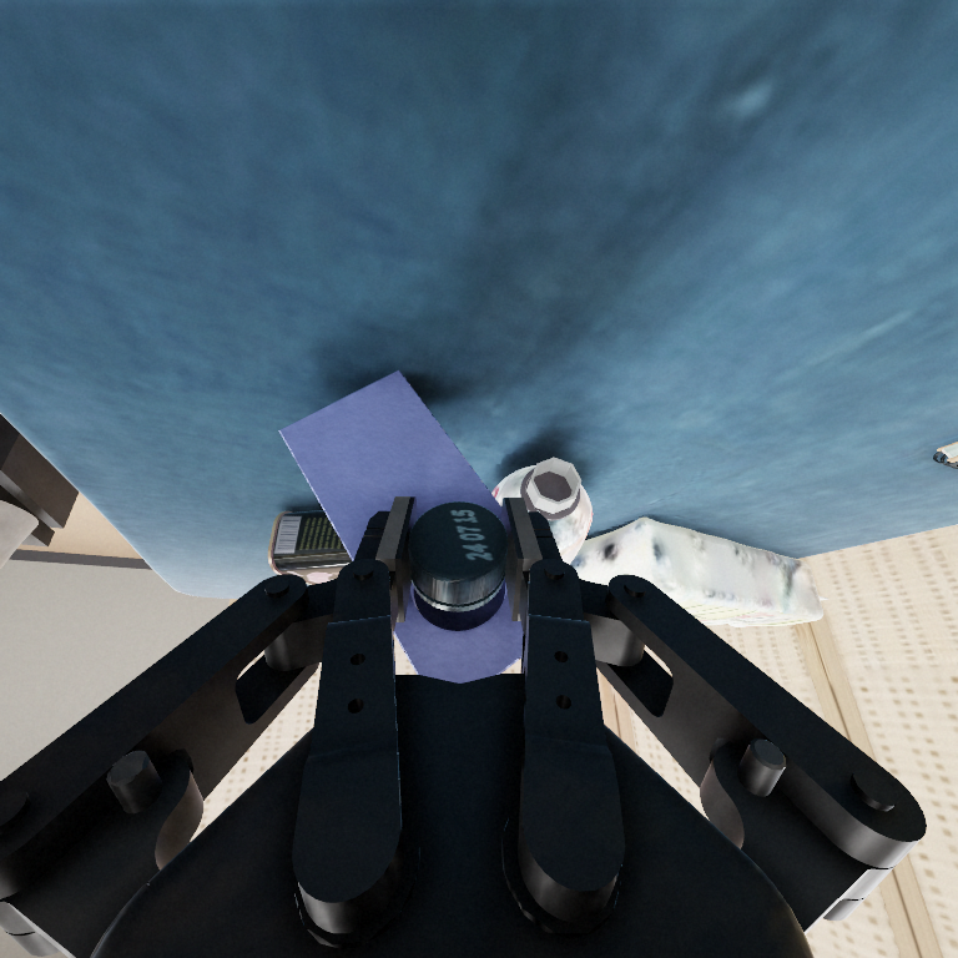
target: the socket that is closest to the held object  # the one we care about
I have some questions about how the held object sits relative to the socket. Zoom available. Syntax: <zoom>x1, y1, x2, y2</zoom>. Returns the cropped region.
<zoom>350, 460, 560, 670</zoom>
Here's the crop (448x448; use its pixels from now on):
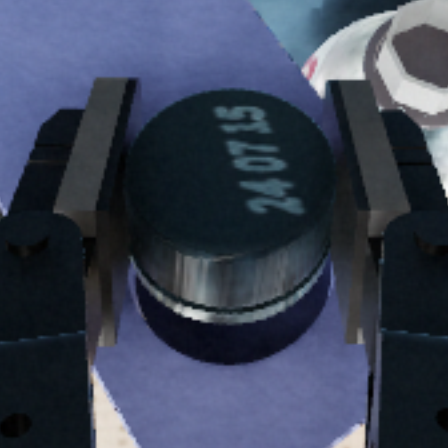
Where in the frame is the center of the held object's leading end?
(230, 231)
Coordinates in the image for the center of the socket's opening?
(232, 255)
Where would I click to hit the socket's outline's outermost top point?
(234, 153)
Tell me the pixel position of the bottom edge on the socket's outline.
(230, 367)
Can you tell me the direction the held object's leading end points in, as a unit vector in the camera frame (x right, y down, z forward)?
[-0.06, 0.70, 0.71]
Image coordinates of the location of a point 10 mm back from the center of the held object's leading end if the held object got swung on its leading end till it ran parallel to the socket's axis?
(228, 216)
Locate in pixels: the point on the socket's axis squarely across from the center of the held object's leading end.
(231, 242)
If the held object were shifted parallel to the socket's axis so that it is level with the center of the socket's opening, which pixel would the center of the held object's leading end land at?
(231, 245)
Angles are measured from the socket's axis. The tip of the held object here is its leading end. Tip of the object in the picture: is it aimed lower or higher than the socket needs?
lower
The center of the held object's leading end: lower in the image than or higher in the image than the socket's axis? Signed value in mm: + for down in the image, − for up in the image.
-1.6
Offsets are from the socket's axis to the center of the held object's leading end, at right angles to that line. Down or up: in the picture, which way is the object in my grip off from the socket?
up
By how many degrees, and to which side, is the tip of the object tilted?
2.2° to the left
